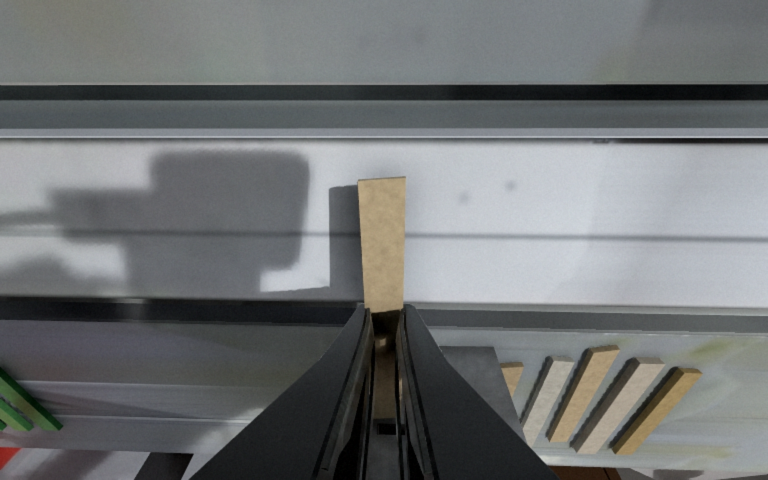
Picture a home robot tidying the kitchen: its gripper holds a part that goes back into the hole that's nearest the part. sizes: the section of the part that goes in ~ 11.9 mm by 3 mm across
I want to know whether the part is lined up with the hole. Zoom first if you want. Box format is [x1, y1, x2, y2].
[340, 330, 480, 470]
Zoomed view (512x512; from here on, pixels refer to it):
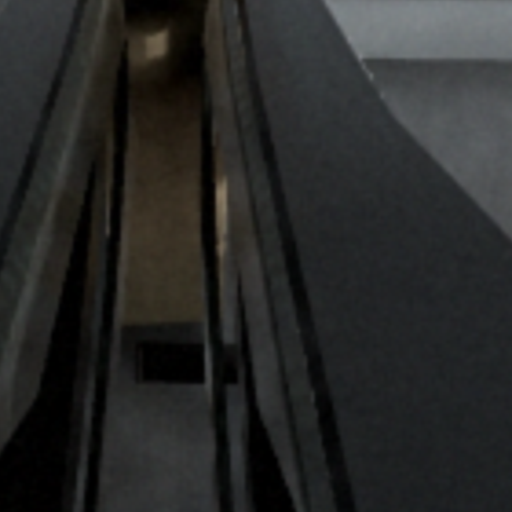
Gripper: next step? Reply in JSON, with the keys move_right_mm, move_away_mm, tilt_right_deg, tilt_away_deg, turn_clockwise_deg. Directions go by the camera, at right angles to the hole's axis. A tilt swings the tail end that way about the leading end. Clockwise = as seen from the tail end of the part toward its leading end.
{"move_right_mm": 3.3, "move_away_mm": -3.6, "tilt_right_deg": 0, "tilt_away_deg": -10, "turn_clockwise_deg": 0}
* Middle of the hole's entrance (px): (200, 363)
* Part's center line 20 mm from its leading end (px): (164, 168)
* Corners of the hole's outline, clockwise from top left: (140, 343), (260, 345), (262, 383), (139, 381)
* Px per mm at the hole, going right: 9.7
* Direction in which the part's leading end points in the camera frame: [0.02, 0.93, 0.36]
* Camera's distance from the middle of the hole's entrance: 13.2 cm
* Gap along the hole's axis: 2.6 mm
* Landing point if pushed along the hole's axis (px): (168, 326)
